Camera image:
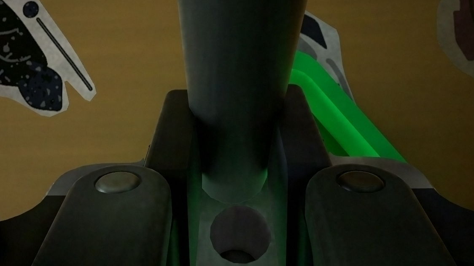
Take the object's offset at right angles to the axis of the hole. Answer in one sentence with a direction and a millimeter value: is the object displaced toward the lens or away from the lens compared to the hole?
It is displaced 1.6 mm away from the lens.
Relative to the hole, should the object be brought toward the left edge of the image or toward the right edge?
It should be brought toward the right edge.
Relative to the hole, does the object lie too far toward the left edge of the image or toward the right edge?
It lies too far toward the left edge.
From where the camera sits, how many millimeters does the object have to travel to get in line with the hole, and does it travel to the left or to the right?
3.7 mm, to the right
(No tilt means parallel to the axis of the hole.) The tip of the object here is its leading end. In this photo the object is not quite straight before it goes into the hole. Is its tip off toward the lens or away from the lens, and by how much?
Away from the lens, 8.1°
